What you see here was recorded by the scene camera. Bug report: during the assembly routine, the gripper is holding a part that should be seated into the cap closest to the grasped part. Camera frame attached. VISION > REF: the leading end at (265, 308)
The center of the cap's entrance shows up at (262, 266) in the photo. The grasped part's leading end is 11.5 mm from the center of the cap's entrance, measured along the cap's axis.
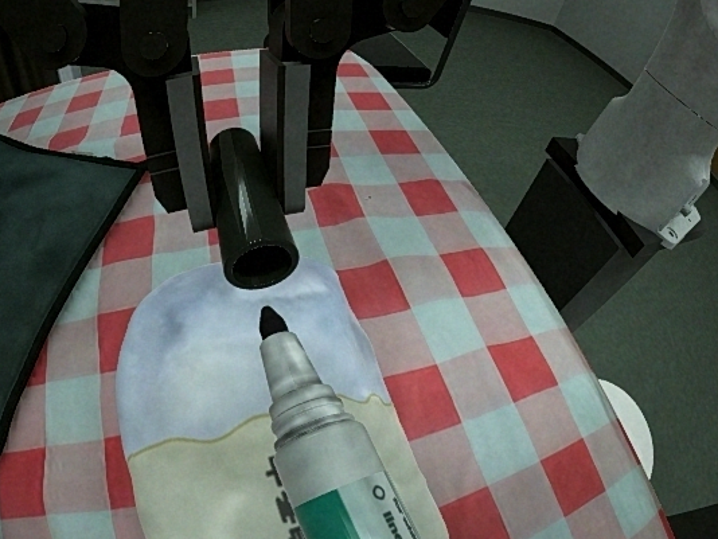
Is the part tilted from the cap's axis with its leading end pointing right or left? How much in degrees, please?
3.0° left
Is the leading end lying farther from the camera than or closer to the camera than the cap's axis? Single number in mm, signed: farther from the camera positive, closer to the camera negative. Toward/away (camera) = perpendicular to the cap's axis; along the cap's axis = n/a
-3
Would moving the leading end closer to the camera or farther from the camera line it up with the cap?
farther
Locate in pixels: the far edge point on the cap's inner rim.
(266, 283)
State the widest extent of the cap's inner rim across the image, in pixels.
61
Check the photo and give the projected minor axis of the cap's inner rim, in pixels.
37
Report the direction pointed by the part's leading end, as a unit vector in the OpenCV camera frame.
[-0.43, -0.79, 0.43]
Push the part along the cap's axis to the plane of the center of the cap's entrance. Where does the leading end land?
(252, 260)
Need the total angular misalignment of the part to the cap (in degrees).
3.1
